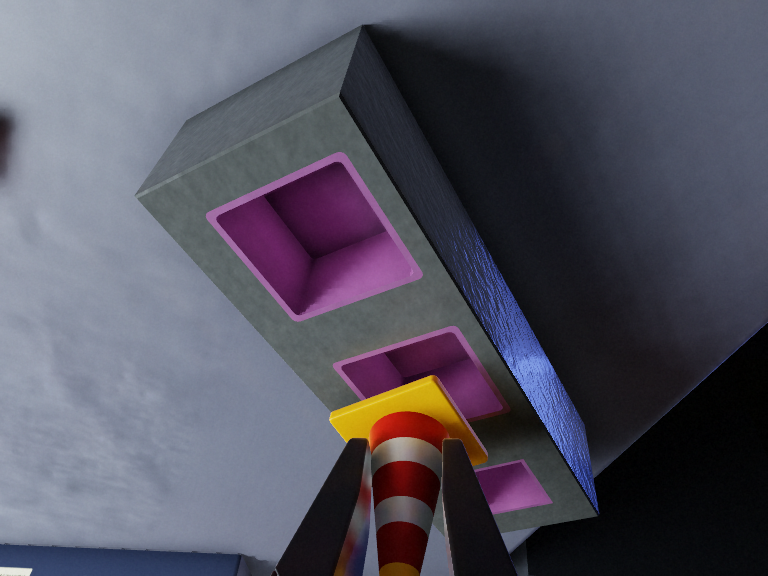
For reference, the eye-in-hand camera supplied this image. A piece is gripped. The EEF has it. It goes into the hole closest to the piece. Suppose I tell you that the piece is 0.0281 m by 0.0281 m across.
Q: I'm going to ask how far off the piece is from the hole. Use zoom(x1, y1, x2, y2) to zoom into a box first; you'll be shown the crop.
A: zoom(190, 156, 610, 576)
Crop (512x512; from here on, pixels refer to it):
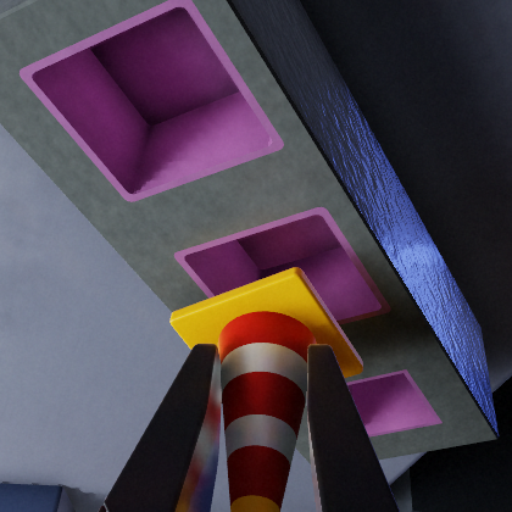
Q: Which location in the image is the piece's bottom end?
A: (268, 337)
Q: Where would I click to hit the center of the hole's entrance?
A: (283, 283)
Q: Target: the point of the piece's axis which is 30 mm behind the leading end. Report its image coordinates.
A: (257, 473)
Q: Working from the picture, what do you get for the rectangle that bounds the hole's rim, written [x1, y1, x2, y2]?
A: [181, 213, 383, 341]
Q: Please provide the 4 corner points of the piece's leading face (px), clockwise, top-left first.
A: (169, 311), (299, 264), (365, 362), (241, 401)
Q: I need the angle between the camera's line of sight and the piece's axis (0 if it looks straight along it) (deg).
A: 46°
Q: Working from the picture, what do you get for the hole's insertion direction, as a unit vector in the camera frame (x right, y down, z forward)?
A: [0.09, -0.66, 0.75]
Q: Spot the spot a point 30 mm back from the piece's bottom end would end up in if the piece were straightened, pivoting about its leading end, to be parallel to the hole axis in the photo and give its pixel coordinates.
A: (256, 486)
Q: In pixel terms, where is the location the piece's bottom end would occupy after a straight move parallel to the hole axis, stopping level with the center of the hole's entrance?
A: (270, 306)
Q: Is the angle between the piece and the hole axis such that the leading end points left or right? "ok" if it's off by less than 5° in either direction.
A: ok
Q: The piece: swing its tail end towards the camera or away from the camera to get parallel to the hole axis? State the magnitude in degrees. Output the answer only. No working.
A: Away, 8°
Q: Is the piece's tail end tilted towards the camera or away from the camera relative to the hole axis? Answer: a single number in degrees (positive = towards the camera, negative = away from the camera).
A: +8
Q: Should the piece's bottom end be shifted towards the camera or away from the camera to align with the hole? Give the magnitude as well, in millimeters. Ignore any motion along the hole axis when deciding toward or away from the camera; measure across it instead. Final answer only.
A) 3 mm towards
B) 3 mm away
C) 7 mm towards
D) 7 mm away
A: C
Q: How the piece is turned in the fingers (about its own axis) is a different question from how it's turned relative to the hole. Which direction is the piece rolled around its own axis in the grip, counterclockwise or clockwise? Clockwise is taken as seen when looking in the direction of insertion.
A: Counterclockwise
